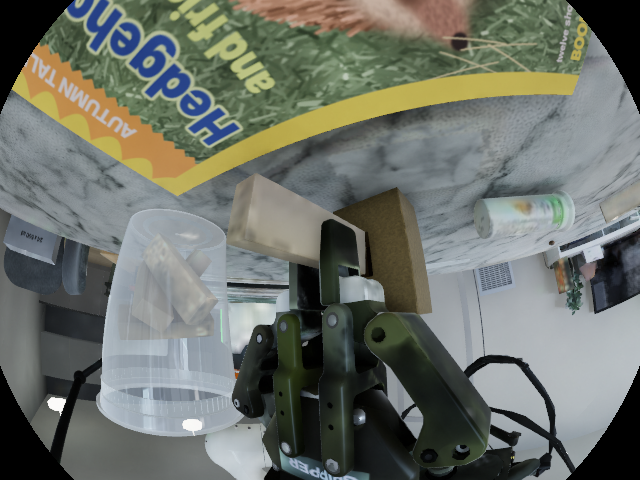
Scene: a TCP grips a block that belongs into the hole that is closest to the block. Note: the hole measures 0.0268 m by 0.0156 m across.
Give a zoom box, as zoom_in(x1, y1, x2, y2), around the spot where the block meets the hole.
zoom_in(170, 120, 400, 350)
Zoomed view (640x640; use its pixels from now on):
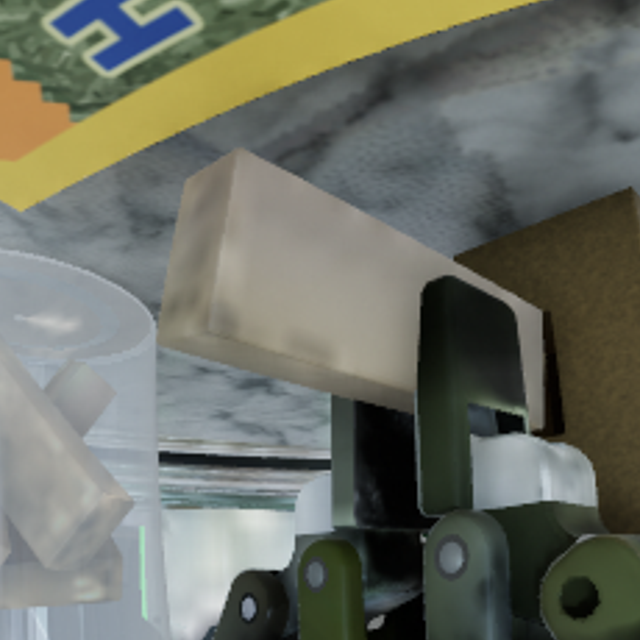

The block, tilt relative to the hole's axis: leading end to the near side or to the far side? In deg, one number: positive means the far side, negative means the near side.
-1.5
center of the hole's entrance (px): [524, 377]

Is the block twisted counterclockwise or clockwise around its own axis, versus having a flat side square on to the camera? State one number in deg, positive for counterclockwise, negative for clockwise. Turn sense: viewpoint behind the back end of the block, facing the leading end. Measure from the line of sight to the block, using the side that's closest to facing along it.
25.8

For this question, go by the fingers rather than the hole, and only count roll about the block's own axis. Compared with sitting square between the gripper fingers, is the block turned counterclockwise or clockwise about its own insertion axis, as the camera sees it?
Clockwise

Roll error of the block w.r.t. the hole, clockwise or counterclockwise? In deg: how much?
5.9° clockwise

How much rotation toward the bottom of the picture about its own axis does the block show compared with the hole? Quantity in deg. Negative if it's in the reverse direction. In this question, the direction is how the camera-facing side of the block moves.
5.9
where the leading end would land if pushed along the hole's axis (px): [519, 374]
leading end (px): [515, 372]
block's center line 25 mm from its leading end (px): [439, 343]
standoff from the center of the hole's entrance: 1.5 mm

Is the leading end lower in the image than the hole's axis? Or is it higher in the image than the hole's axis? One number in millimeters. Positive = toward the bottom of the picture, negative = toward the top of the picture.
-0.2
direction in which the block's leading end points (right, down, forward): [0.65, 0.26, 0.72]
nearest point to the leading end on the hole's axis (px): [521, 376]
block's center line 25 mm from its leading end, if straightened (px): [442, 343]
